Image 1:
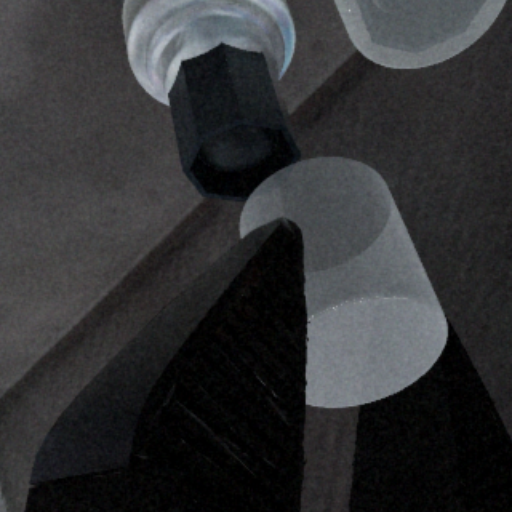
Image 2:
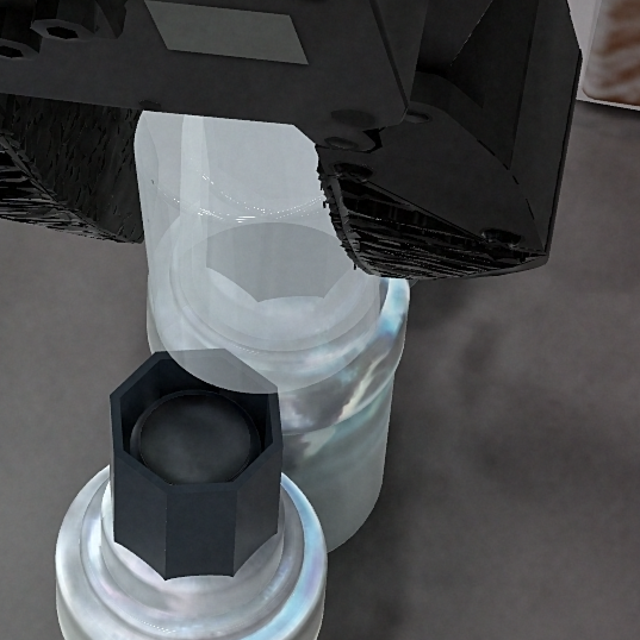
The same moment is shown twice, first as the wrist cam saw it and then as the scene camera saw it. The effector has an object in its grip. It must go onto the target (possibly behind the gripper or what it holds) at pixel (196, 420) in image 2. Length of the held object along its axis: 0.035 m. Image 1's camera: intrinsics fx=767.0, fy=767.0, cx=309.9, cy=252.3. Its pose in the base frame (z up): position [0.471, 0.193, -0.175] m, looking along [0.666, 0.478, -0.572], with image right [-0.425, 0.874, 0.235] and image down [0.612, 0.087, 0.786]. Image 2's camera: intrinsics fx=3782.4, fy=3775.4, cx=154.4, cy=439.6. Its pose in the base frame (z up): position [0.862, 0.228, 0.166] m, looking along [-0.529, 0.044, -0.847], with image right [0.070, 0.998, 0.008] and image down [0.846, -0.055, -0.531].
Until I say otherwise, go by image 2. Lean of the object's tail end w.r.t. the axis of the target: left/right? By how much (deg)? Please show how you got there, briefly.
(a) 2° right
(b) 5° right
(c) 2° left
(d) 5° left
Leading end at (267, 306)
30 mm back along its center line: (254, 159)
If it were straight, that would be at (274, 179)
The difference has a component of 21.2 px left
At about 7.57 px/mm, that's 21.2 / 7.57 = 2.8 mm
Its tail end leans asin(2.8 / 30) = 5° that way, so its leading end points right
Final answer: d

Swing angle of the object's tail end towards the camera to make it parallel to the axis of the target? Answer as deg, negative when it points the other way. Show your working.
If it were straight, the object would be seen about 34° from end-on
It's seen about 41° from end-on
Its tail end leans 41 - 34 = 7° farther from the camera, so its leading end points closer to the camera
Final answer: +7

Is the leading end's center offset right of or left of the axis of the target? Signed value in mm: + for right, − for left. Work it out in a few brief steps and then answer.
Leading end at (267, 306), target at (196, 420)
Gap along the axis ≈ 19.3 mm
Pushed straight on, it lands at (262, 382)
Its miss has a component of 64.7 px right
Scale that way ≈ 7.02 px/mm
Offset = 64.7 / 7.02 = 9.2 mm
Final answer: +9.2

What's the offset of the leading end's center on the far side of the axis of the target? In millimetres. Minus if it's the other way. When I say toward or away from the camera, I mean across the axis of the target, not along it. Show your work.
Image 2: leading end at (267, 306), target at (196, 420)
Image 1: leading end at (316, 218), target at (242, 162)
Let g be the gap along the axis, d the offset away from image 2's camera, and s the offset to the right in image 2
s ≈ 9.2 mm
In image 2 it looks 16.1 mm out along the axis: 0.54 g + 0.84 d - 0.01 s = 16.1
In image 1 it looks 14.4 mm out along the axis: 0.74 g - 0.53 d + 0.42 s = 14.4
Solving: g = 19.2 mm, d = 6.9 mm
Final answer: +6.9
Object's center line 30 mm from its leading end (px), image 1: (354, 333)
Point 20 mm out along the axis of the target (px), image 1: (261, 234)
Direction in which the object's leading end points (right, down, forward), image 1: [-0.21, -0.70, 0.68]
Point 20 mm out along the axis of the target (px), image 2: (198, 342)
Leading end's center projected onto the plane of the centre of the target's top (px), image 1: (295, 150)
